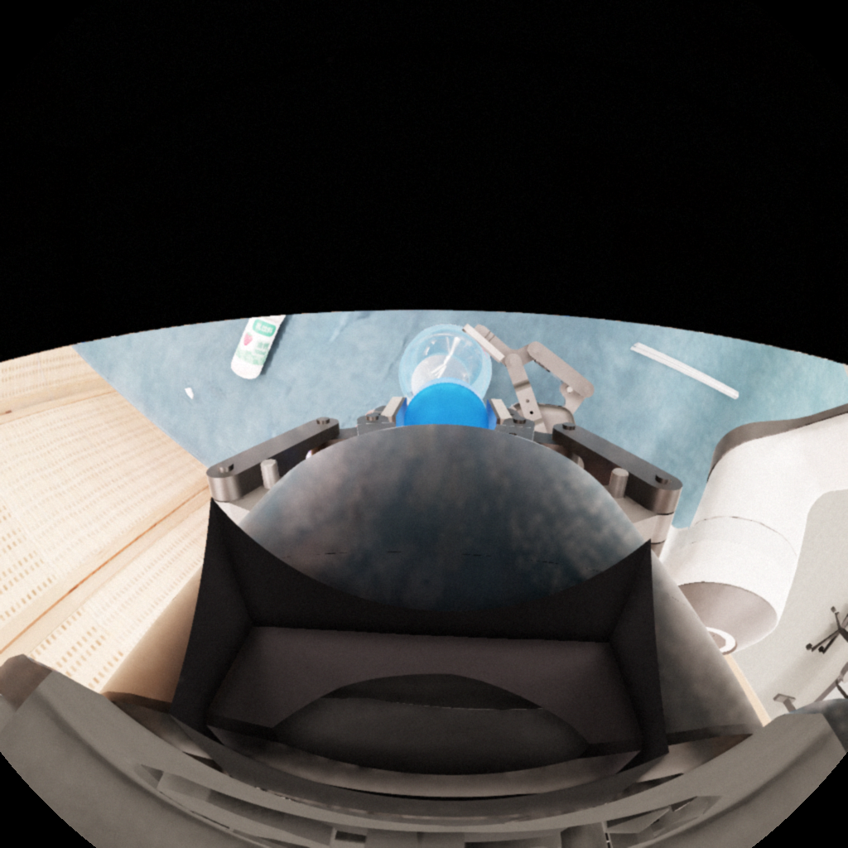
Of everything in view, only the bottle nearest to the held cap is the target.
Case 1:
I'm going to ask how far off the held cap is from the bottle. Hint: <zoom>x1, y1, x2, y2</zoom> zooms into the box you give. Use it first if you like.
<zoom>360, 320, 530, 490</zoom>
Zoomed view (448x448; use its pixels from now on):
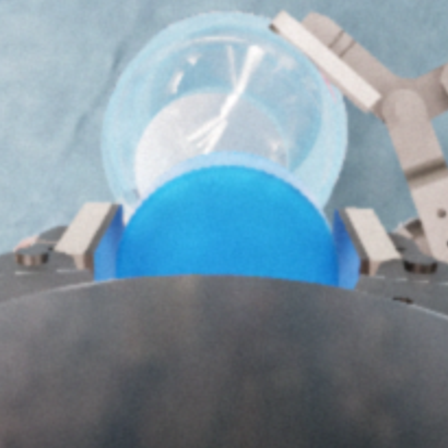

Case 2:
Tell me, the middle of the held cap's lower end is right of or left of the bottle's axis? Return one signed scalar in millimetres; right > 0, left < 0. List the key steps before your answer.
Leading end at (228, 253), bottle at (211, 169)
Gap along the axis ≈ 24.6 mm
Pushed straight on, it lands at (232, 227)
Its miss has a component of 21.4 px right
Scale that way ≈ 4.57 px/mm
Offset = 21.4 / 4.57 = 4.7 mm
So: 4.7

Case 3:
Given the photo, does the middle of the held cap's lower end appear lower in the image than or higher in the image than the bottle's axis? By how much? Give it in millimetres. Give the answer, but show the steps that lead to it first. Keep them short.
Leading end at (228, 253), bottle at (211, 169)
Gap along the axis ≈ 24.6 mm
Pushed straight on, it lands at (232, 227)
Its miss has a component of 57.6 px down in the image
Scale that way ≈ 4.48 px/mm
Offset = 57.6 / 4.48 = 12.9 mm
So: Lower, 12.9 mm

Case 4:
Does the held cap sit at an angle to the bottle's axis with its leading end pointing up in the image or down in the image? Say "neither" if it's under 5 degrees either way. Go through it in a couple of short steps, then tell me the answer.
Leading end at (228, 253)
10 mm back along its center line: (227, 265)
If it were straight, that would be at (226, 265)
The difference has a component of 0.3 px up in the image
At about 5.2 px/mm, that's 0.3 / 5.2 = 0.1 mm
Its rear end leans asin(0.1 / 10) = 1° that way, so its leading end points down in the image
So: neither
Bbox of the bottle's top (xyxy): [134, 93, 288, 244]
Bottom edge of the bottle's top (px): (210, 245)
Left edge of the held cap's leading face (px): (124, 251)
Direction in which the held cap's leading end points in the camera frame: [0.07, -0.25, 0.97]
